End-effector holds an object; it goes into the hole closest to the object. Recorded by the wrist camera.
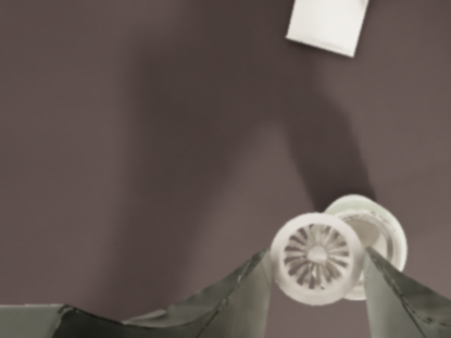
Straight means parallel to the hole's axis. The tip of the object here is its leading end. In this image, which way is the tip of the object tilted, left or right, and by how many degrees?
Left, 3 degrees

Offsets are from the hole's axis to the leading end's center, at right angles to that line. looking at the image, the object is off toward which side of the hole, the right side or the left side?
the left side

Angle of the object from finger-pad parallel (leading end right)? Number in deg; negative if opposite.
0

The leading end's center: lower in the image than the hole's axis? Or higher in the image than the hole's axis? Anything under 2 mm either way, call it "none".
higher

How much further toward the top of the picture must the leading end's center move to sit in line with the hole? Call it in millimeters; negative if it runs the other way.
-5.7
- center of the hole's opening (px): [356, 257]
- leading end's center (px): [317, 253]
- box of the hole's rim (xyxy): [313, 213, 399, 297]
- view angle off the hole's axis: 12 degrees
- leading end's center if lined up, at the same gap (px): [357, 265]
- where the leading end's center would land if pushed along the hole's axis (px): [321, 246]
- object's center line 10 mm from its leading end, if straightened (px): [315, 257]
